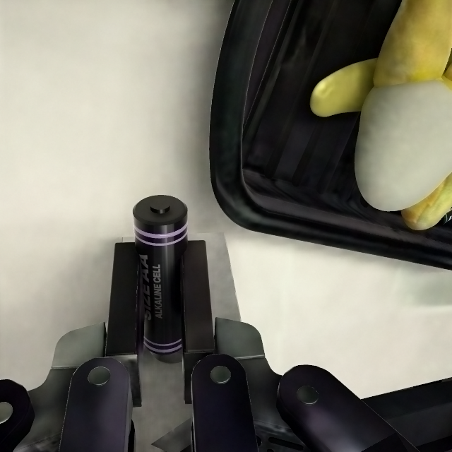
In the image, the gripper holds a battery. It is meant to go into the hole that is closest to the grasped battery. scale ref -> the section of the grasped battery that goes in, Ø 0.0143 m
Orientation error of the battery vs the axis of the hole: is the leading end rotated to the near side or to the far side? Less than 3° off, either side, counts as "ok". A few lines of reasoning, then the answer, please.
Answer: If it were straight, the battery would be seen about 36° from end-on
It's seen about 42° from end-on
Its back end leans 42 - 36 = 6° to the far side, so its leading end points to the near side
So: Near side
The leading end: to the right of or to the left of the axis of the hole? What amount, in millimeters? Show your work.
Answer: Leading end at (165, 338), hole at (172, 343)
Gap along the axis ≈ 2.6 mm
Pushed straight in, it lands at (165, 343)
Its miss has a component of 7.1 px left
Scale that way ≈ 3.16 px/mm
Offset = 7.1 / 3.16 = 2.2 mm
So: Left, 2.2 mm
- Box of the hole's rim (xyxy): [148, 324, 196, 363]
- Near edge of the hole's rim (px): (173, 363)
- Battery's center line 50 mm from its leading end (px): (159, 205)
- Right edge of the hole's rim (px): (196, 341)
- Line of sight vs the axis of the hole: 36°
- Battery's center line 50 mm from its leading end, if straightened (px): (159, 217)
